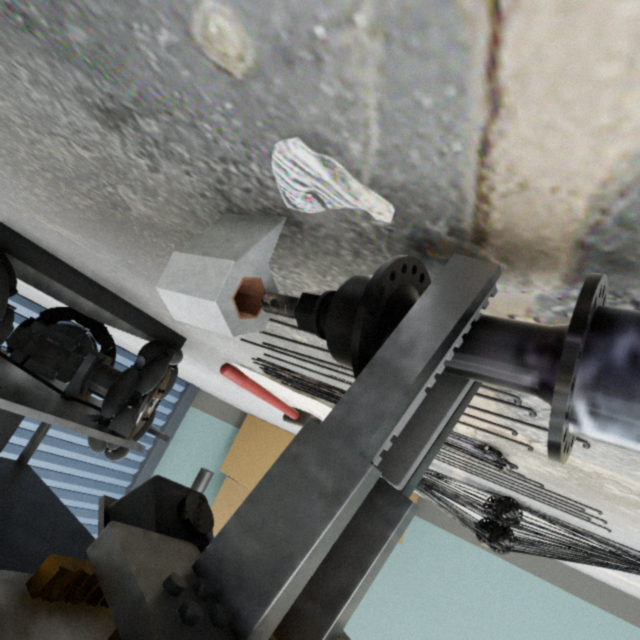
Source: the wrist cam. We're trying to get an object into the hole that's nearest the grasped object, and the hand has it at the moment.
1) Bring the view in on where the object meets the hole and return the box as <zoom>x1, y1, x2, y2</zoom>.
<zoom>190, 190, 360, 360</zoom>
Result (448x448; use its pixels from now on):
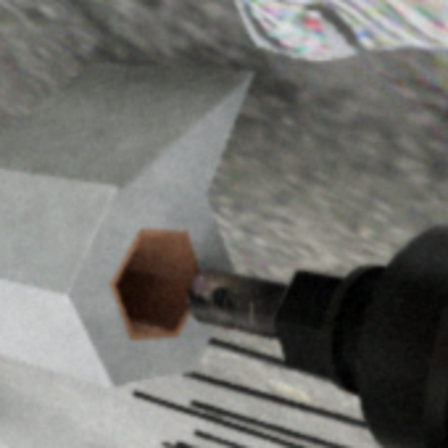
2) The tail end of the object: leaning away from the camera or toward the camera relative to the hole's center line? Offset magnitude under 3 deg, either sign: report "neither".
neither
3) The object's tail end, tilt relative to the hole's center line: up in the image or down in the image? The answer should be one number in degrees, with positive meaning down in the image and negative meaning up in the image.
0
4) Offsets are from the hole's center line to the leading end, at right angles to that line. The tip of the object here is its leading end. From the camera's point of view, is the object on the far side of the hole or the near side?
The far side
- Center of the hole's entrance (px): (159, 284)
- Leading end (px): (203, 295)
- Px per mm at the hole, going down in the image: 7.4
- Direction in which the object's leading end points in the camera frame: [-0.77, -0.18, 0.61]
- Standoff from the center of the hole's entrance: 1 mm
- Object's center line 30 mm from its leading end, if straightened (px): (374, 333)
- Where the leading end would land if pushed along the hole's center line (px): (195, 293)
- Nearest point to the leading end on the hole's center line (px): (166, 286)
